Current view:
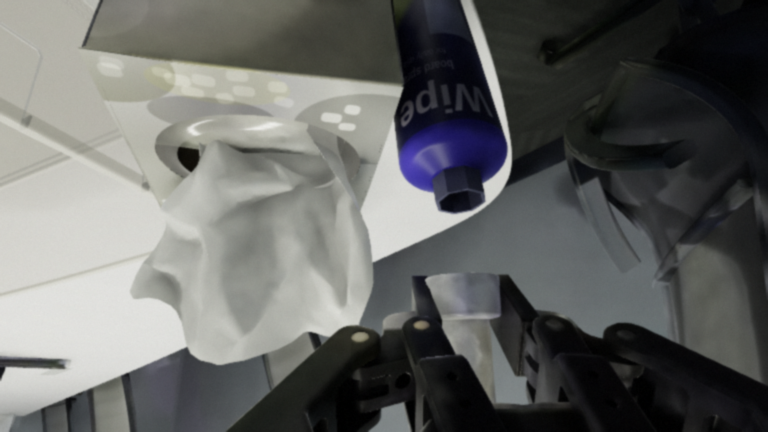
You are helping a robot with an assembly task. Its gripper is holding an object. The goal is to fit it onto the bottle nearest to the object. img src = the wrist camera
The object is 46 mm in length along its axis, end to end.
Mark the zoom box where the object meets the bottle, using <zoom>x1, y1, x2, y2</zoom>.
<zoom>290, 110, 580, 400</zoom>
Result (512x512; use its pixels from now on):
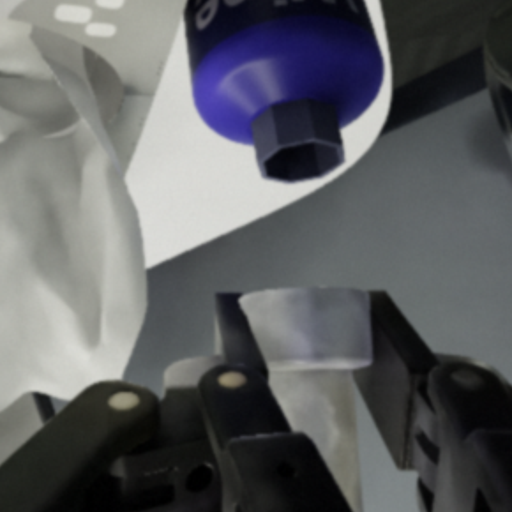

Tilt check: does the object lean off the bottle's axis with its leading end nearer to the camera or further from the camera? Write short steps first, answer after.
Leading end at [302, 296]
20 mm back along its center line: [309, 389]
If it were straight, that would be at [318, 387]
The difference has a component of 3.3 px further from the camera
At about 0.95 px/mm, that's 3.3 / 0.95 = 3.5 mm
Its tail end leans asin(3.5 / 20) = 10° that way, so its leading end points nearer to the camera
Answer: Nearer

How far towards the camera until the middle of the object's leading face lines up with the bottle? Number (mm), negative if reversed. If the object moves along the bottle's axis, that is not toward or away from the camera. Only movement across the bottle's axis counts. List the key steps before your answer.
Leading end at [302, 296], bottle at [301, 162]
Gap along the axis ≈ 36.9 mm
Pushed straight on, it lands at [278, 153]
Its miss has a component of 13.5 px nearer to the camera
Scale that way ≈ 1.91 px/mm
Offset = 13.5 / 1.91 = 7.1 mm
Answer: -7.1

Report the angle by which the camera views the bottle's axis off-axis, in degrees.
62°

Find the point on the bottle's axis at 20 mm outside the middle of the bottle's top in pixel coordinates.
[315, 235]

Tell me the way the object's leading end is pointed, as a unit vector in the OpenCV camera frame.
[-0.02, -0.96, 0.28]

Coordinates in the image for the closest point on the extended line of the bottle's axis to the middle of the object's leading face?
[327, 302]

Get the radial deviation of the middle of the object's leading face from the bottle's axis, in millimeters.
8.7 mm
